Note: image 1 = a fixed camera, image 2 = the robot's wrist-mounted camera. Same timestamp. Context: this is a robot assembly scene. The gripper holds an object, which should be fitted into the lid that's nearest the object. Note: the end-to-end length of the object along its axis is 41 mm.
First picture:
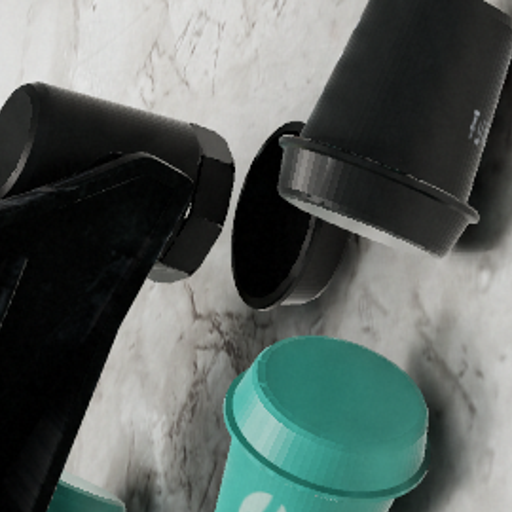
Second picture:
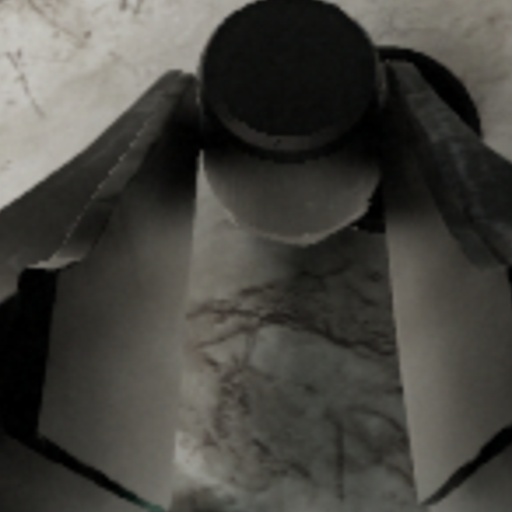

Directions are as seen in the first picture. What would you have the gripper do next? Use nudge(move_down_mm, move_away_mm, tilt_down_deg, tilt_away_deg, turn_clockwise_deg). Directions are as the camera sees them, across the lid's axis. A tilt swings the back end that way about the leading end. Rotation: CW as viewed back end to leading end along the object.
nudge(-2.7, -18.3, 6, 1, 0)
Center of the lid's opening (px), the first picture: (273, 214)
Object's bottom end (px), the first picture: (194, 209)
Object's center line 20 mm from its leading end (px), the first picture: (104, 177)
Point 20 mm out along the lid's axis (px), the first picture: (178, 191)
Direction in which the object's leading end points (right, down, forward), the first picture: [0.84, 0.30, 0.46]
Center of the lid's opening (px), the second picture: (387, 136)
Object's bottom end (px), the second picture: (294, 162)
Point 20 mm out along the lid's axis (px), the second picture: (397, 107)
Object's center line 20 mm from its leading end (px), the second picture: (291, 122)
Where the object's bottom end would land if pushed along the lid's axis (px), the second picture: (294, 171)
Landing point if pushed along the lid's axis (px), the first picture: (231, 218)

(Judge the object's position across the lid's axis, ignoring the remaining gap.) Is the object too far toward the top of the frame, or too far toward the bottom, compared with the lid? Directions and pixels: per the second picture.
Too far toward the bottom

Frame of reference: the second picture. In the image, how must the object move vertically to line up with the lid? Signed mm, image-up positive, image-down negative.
+6.9 mm
